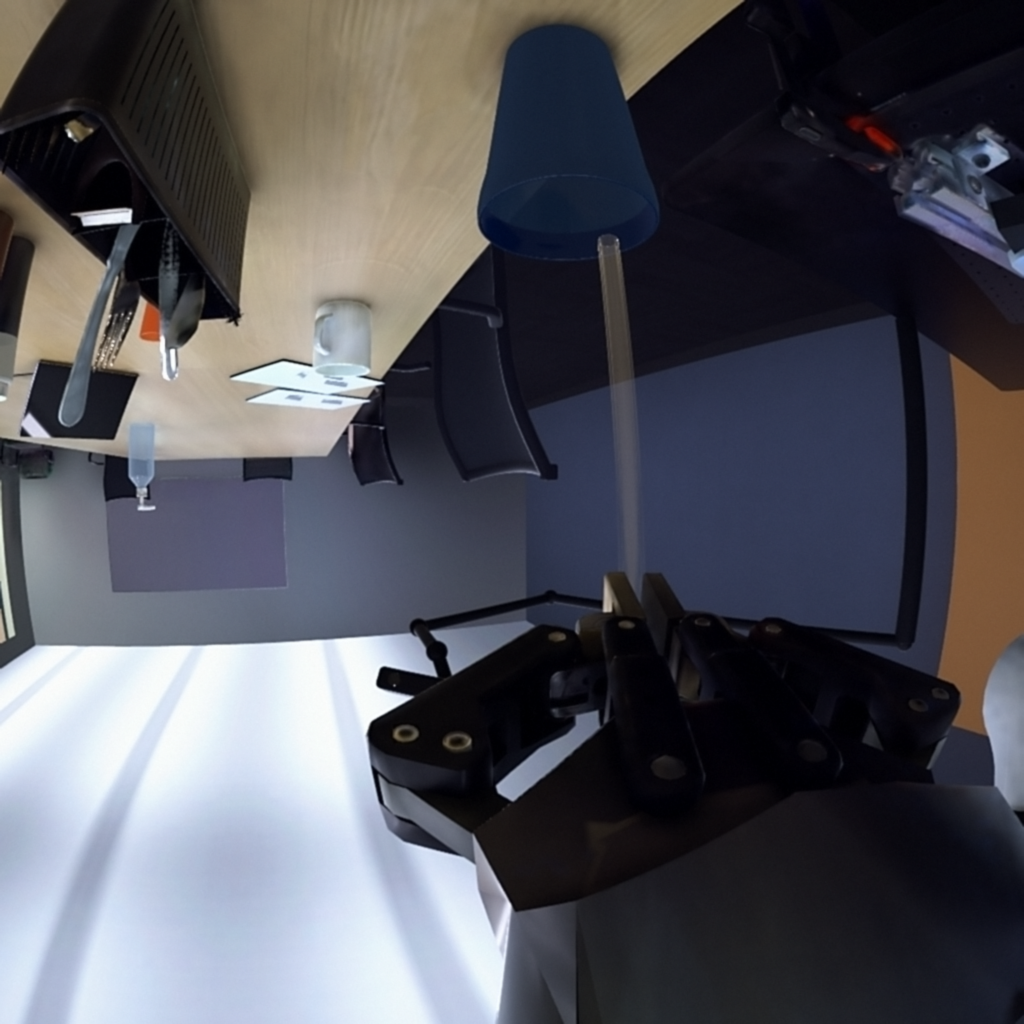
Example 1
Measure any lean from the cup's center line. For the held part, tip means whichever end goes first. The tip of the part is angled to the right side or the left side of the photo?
It is angled to the left side.
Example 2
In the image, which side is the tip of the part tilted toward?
Left
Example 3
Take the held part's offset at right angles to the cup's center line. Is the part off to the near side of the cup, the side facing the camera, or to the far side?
near
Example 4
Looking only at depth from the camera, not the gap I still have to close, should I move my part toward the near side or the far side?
Toward the far side.
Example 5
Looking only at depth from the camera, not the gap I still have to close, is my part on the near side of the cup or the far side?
It's on the near side.
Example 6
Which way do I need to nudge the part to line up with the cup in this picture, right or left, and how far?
Left, 17.7 mm
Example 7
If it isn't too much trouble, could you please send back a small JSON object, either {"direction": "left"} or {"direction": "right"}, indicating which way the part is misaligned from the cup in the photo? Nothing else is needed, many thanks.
{"direction": "right"}
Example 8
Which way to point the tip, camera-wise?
Toward the camera.
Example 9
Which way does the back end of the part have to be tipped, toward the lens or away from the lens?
Away from the lens
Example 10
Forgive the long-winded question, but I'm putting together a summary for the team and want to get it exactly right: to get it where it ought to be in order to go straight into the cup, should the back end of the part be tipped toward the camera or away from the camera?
Away
